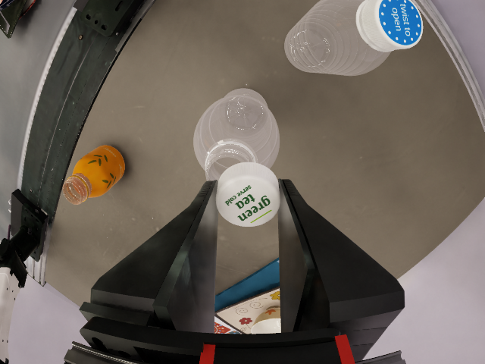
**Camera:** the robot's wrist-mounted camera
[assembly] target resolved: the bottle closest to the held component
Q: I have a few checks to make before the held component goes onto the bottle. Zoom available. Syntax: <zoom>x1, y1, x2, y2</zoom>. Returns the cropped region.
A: <zoom>180, 120, 320, 260</zoom>
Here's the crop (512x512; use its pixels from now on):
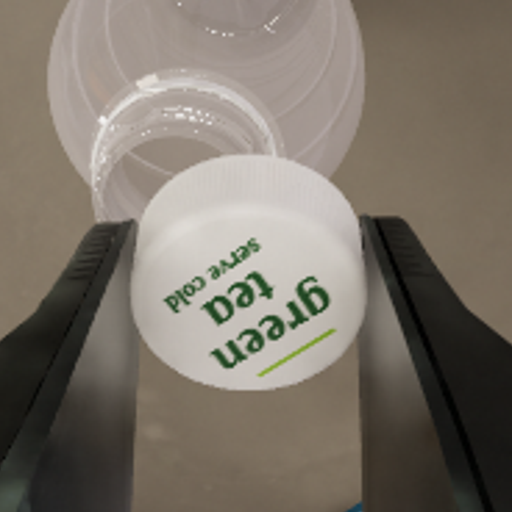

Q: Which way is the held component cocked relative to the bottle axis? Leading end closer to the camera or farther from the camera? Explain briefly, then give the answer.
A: If it were straight, the held component would be seen about 28° from end-on
It's seen about 35° from end-on
Its rear end leans 35 - 28 = 7° farther from the camera, so its leading end points closer to the camera
So: closer

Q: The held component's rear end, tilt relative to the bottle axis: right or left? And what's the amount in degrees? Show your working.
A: Leading end at (249, 252)
10 mm back along its center line: (248, 297)
If it were straight, that would be at (247, 289)
The difference has a component of 3.0 px right
At about 7.98 px/mm, that's 3.0 / 7.98 = 0.4 mm
Its rear end leans asin(0.4 / 10) = 2° that way, so its leading end points left
So: right, 2 degrees

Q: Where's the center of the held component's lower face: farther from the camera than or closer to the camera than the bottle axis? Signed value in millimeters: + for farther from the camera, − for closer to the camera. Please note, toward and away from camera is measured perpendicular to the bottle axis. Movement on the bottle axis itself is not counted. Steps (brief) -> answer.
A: Leading end at (249, 252), bottle at (176, 206)
Gap along the axis ≈ 10.9 mm
Pushed straight on, it lands at (250, 216)
Its miss has a component of 0.0 px farther from the camera
Scale that way ≈ 6.15 px/mm
Offset = 0.0 / 6.15 = 0.0 mm
So: 0.0

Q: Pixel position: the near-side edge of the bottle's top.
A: (185, 127)

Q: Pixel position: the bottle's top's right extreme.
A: (261, 218)

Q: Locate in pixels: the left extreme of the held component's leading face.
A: (136, 239)

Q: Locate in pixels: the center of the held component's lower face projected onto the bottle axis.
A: (168, 241)
